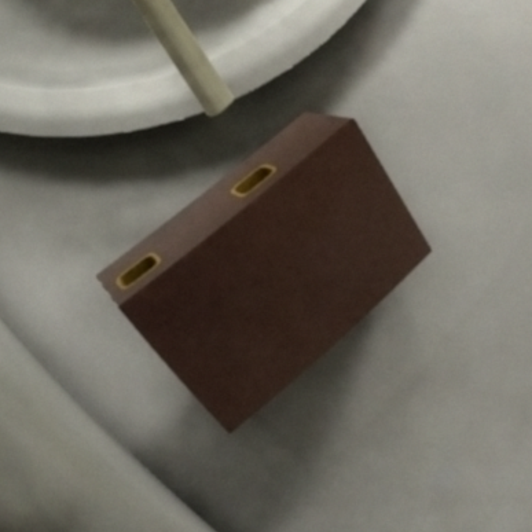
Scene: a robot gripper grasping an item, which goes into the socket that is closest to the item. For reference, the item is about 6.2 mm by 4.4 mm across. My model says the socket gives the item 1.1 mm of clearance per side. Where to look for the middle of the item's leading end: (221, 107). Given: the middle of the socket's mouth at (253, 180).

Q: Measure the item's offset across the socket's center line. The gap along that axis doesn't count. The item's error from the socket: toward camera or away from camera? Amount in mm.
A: Away from camera, 4 mm.

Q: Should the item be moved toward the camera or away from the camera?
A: toward the camera

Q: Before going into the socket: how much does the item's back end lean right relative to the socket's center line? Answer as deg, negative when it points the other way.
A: -1

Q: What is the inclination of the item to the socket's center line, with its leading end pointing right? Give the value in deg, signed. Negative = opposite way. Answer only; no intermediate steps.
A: 1

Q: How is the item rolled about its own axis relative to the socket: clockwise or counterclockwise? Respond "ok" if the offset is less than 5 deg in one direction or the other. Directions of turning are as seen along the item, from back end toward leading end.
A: Counterclockwise
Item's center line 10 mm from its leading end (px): (195, 68)
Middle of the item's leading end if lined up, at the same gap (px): (213, 119)
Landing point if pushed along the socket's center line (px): (260, 167)
